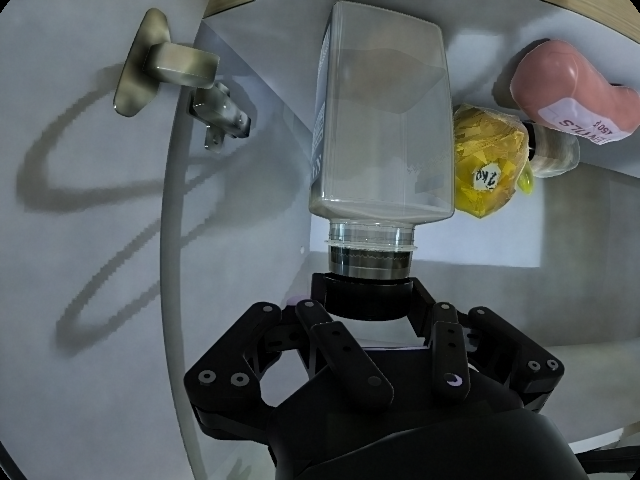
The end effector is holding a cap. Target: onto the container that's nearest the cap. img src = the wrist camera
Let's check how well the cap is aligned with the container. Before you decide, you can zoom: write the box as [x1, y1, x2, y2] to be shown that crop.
[290, 210, 460, 380]
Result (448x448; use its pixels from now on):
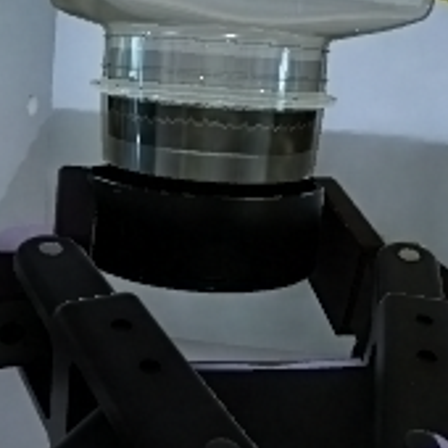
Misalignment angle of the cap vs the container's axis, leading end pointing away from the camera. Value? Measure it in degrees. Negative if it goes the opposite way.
1
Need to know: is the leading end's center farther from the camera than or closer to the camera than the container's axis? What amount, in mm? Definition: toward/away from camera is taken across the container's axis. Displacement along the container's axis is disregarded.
Can't tell exactly from this view: probably between 12 mm closer and 6 mm farther. A closer look or another angle would help.
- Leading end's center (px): x=204, y=177
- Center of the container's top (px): x=207, y=163
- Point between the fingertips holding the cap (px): x=195, y=205
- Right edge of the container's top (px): x=313, y=171
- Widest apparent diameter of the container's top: 213 px
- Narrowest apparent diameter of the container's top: 32 px
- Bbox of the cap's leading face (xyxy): [85, 160, 324, 199]
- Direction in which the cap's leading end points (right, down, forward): [0.06, -1.00, -0.01]
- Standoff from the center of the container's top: 3 mm
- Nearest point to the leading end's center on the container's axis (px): x=206, y=177
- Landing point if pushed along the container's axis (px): x=205, y=163
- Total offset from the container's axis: 1 mm
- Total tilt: 1 degree
